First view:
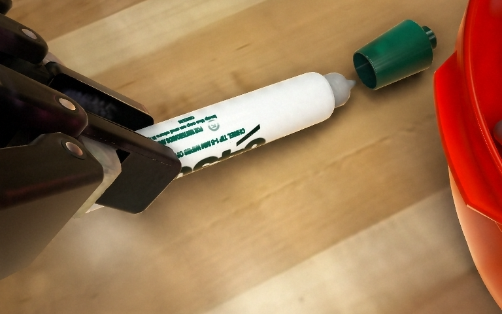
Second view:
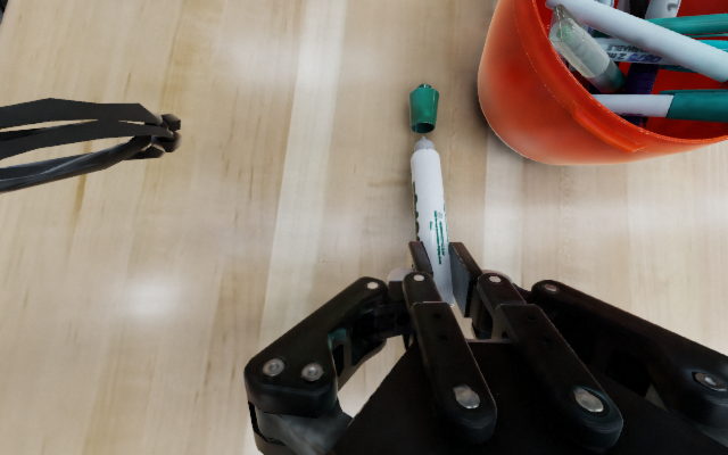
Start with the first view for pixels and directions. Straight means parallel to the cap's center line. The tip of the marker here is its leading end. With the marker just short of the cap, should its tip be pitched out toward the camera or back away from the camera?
Out toward the camera

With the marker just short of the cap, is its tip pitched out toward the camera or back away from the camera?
Back away from the camera

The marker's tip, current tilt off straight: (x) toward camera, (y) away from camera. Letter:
y

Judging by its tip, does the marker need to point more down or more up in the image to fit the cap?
up

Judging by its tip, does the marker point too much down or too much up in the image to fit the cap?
down

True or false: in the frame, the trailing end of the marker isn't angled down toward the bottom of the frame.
True

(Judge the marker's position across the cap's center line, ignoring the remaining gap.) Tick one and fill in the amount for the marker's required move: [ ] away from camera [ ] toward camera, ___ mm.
Toward camera, 1.4 mm

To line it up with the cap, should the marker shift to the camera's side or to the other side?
the camera's side

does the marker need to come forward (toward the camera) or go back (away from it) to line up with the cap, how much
forward, 1.4 mm

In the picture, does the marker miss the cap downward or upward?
It misses downward in the picture.

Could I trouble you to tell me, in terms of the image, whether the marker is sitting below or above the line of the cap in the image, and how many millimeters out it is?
Below, 2.0 mm
